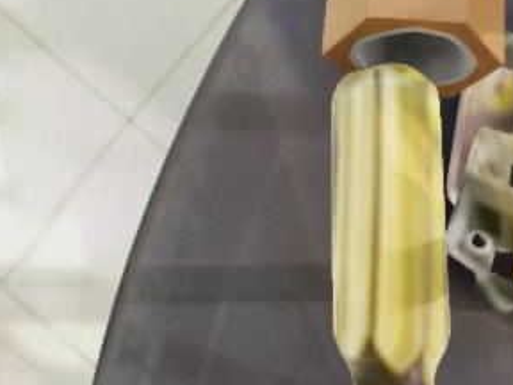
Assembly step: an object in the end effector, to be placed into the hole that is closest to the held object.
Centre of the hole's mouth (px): [413, 60]
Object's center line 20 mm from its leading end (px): [387, 182]
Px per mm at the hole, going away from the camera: 2.8
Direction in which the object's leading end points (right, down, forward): [-0.05, -0.95, 0.32]
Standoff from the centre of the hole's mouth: 3.0 mm
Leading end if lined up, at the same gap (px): [412, 75]
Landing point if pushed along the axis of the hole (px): [385, 58]
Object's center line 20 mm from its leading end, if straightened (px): [378, 181]
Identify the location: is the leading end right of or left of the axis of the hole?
Left
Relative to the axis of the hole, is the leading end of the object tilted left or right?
Left
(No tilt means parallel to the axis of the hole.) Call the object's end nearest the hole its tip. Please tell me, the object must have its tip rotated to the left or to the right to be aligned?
To the right.
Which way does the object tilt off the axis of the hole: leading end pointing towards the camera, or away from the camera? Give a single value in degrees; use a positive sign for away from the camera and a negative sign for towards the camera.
-1.3
